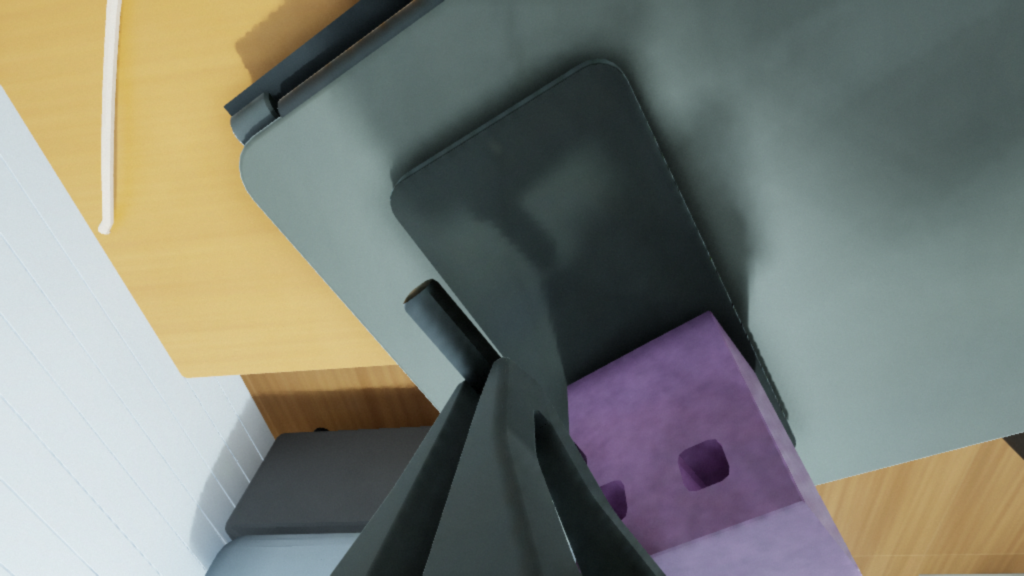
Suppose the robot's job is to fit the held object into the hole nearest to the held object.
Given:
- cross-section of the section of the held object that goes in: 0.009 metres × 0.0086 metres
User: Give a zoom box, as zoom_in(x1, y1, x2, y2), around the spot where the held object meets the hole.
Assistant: zoom_in(530, 440, 650, 560)
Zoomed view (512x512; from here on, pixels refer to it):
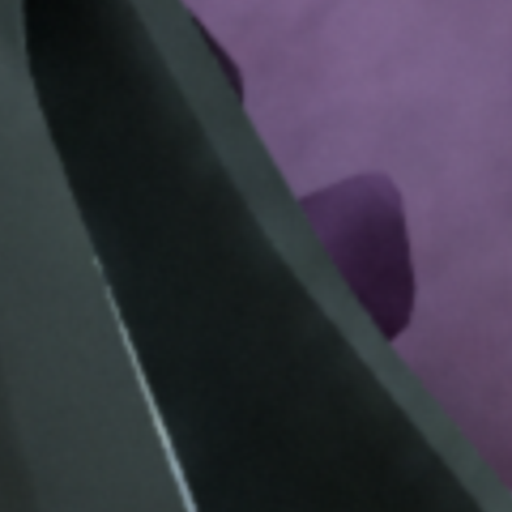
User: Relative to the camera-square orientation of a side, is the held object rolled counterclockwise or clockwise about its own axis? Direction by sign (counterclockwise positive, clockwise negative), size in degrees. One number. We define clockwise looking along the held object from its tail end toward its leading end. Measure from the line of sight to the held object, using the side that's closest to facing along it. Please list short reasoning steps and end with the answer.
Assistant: Across its leading end, its midline runs from (132, 172) to (251, 110)
Square to the camera, that would run from (138, 192) to (243, 91)
So it's rolled about 27° clockwise
Answer: -27
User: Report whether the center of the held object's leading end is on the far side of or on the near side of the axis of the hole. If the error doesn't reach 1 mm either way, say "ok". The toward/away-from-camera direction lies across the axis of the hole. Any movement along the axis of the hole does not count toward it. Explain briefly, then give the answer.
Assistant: Leading end at (191, 141), hole at (326, 275)
Gap along the axis ≈ 14.3 mm
Pushed straight in, it lands at (325, 267)
Its miss has a component of 5.4 px to the far side
Scale that way ≈ 12.57 px/mm
Offset = 5.4 / 12.57 = 0.4 mm
Answer: ok
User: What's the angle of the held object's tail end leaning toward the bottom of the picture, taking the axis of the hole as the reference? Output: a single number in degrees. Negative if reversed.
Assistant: -5
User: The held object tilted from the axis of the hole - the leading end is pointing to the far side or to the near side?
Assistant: Near side
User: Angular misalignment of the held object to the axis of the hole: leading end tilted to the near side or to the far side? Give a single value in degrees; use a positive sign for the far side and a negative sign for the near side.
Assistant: -8
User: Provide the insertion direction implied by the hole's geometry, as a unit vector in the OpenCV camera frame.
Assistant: [0.63, 0.68, 0.37]
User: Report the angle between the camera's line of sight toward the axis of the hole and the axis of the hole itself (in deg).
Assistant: 45
